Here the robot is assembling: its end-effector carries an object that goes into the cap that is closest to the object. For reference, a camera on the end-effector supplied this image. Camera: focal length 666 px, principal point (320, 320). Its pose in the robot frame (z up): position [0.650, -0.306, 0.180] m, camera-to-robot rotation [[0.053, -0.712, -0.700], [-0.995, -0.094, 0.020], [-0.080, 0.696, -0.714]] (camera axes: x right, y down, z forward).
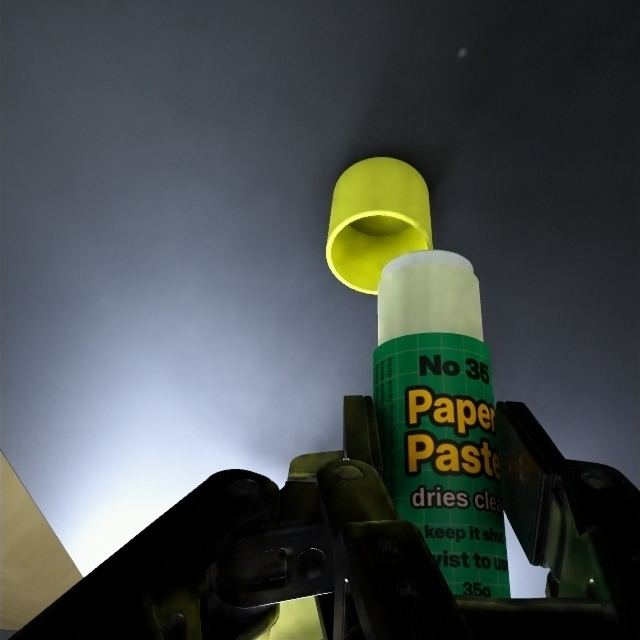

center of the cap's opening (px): (379, 255)
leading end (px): (426, 271)
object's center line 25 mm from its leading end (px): (430, 356)
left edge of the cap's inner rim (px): (330, 256)
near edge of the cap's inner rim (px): (377, 214)
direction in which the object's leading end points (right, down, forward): [0.03, -0.91, 0.41]
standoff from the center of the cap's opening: 8.2 mm
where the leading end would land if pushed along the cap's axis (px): (425, 252)
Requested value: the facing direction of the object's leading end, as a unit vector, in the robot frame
[0.36, 0.07, -0.93]
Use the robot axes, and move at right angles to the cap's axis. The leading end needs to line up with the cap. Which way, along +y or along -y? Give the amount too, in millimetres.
12.9 mm +y
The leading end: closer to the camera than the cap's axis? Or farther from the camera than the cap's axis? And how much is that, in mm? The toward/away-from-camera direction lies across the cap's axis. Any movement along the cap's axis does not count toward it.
0.5 mm closer
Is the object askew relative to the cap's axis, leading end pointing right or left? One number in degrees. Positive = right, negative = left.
-1
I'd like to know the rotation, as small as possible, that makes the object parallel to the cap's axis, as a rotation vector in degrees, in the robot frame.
[-4, 21, 0]
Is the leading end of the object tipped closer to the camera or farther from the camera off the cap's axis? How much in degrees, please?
21 degrees closer
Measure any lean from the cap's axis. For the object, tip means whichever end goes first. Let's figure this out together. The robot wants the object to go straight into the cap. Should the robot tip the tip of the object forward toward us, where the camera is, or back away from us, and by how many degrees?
Back away from us, 21 degrees.
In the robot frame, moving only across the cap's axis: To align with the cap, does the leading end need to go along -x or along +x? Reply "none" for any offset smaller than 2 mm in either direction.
-x
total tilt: 21 degrees
